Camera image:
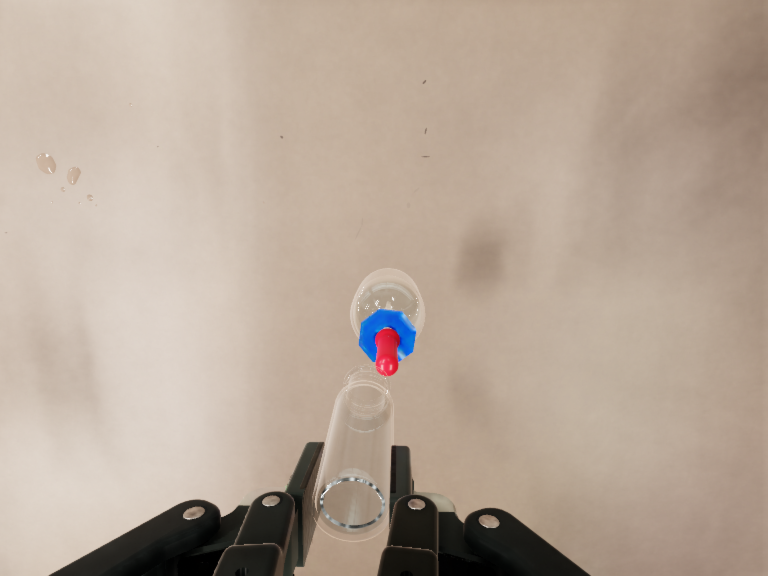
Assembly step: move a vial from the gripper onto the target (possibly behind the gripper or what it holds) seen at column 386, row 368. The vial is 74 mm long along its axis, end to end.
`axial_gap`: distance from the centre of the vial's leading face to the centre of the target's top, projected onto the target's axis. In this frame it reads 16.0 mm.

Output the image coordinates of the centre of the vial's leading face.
(367, 384)
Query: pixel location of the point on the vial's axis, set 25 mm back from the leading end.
(363, 416)
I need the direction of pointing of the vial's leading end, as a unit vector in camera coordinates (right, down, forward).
[0.03, -0.32, 0.95]
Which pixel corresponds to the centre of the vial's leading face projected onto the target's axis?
(386, 382)
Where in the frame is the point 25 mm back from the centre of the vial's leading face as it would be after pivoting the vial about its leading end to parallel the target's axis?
(363, 411)
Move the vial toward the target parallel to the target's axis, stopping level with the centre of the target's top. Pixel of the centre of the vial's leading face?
(368, 370)
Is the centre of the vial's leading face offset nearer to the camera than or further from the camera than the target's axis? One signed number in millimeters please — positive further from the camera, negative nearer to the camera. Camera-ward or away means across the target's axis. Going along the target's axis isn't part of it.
1.6
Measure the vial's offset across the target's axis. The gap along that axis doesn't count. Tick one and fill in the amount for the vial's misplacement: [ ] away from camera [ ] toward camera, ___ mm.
Away from camera, 1.6 mm
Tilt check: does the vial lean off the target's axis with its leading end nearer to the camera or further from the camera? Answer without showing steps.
Nearer
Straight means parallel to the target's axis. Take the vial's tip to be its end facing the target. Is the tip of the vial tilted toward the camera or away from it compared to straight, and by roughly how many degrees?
Toward the camera, 5.6°
